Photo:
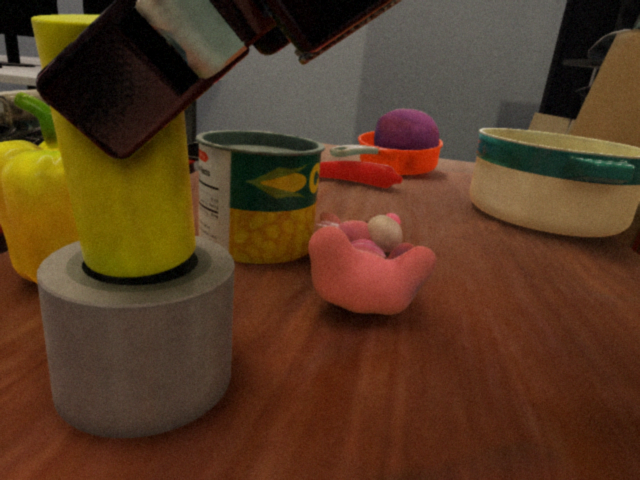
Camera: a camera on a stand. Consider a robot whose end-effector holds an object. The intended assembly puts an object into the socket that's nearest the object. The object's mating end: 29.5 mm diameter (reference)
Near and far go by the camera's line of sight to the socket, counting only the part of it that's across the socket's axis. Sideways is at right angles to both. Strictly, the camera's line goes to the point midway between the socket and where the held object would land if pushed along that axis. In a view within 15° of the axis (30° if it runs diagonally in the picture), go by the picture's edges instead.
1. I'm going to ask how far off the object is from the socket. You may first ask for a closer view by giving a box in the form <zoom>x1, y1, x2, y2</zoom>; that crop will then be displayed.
<zoom>0, 100, 230, 330</zoom>
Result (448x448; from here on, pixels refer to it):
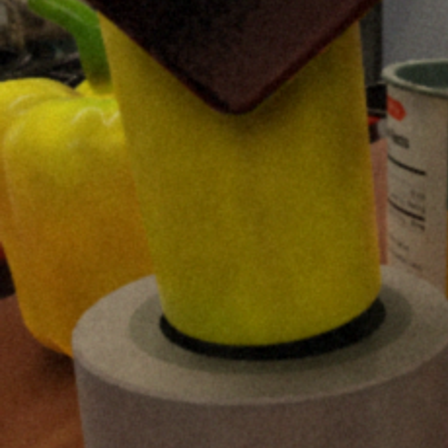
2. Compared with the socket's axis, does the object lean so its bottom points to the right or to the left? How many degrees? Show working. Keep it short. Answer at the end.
Bottom at [276, 291]
20 mm back along its center line: [255, 160]
If it were straight, that would be at [270, 155]
The difference has a component of 14.6 px to the left
At about 8.02 px/mm, that's 14.6 / 8.02 = 1.8 mm
Its back end leans asin(1.8 / 20) = 5° that way, so its bottom points to the right
Answer: right, 5 degrees
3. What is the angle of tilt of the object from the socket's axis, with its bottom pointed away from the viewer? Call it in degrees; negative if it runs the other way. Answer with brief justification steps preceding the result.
If it were straight, the object would be seen about 68° from end-on
It's seen about 62° from end-on
Its back end leans 68 - 62 = 6° toward the viewer, so its bottom points away from the viewer
Answer: 6
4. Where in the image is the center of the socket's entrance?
[277, 313]
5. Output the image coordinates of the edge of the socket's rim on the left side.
[159, 319]
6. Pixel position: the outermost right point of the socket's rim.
[385, 308]
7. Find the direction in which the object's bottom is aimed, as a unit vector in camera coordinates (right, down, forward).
[-0.05, 0.88, 0.47]
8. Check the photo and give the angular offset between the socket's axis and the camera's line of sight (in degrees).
67 degrees
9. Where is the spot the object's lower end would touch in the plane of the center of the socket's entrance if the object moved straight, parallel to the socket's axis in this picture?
[277, 314]
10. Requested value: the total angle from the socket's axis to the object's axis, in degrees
8 degrees
